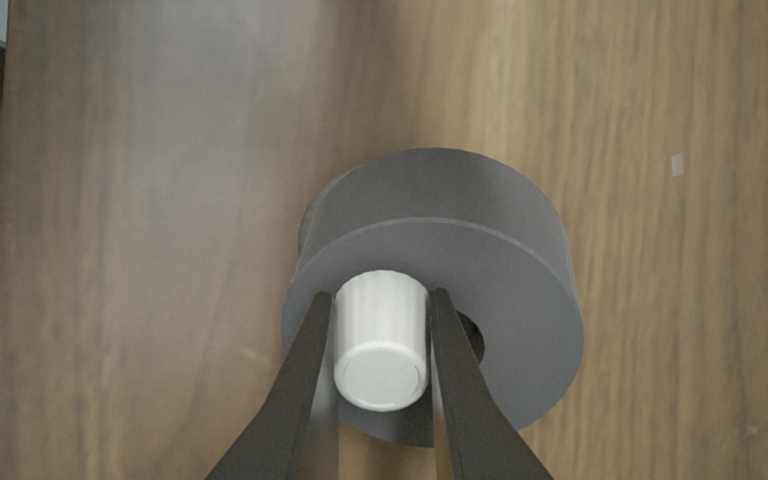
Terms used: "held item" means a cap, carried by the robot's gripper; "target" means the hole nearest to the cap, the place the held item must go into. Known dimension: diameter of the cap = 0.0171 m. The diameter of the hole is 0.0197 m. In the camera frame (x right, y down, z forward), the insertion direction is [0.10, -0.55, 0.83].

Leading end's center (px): (383, 308)
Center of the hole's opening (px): (429, 346)
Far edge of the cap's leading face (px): (379, 346)
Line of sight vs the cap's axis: 39°
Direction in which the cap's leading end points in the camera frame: [0.01, -0.56, 0.83]
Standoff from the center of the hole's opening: 2.0 mm
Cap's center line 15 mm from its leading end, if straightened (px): (373, 369)
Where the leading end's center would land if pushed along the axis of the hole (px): (384, 301)
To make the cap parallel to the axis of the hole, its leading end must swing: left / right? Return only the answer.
Right
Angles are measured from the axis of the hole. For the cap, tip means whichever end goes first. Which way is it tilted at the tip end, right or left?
left
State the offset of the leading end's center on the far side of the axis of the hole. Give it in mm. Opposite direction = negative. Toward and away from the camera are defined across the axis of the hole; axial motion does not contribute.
-9.1
